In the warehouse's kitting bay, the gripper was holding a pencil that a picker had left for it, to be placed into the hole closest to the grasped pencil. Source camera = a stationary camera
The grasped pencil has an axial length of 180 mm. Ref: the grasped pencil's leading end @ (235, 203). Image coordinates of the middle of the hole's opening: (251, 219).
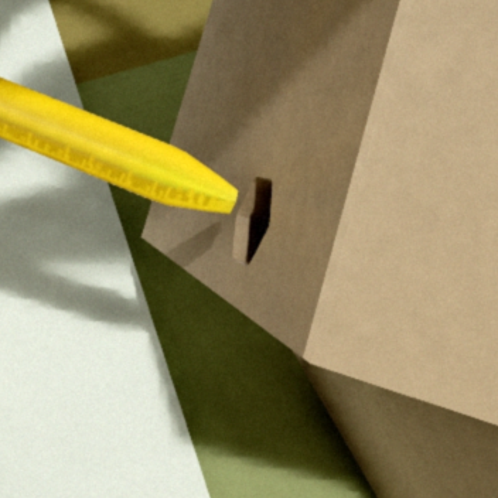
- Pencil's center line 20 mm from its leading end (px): (80, 140)
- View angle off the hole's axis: 70.3 degrees
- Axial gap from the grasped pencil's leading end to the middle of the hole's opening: 2 mm
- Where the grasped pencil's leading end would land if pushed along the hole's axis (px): (250, 207)

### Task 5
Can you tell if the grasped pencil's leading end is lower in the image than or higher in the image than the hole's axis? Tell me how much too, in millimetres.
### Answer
1 mm higher

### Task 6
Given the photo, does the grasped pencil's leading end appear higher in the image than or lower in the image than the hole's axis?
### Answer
Higher

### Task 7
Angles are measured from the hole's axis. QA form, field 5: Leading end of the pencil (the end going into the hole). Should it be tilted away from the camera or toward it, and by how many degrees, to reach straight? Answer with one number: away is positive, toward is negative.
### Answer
7.7°

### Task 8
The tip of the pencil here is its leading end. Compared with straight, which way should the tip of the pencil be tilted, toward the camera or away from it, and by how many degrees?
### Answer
Away from the camera, 7.7°

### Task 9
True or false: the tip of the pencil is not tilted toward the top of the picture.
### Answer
True

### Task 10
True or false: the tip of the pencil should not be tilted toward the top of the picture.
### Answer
False

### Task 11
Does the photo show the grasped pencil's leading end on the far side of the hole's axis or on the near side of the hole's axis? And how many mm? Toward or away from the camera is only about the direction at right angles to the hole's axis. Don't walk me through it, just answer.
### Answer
2 mm to the far side

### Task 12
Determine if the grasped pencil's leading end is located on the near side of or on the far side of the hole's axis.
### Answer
Far side
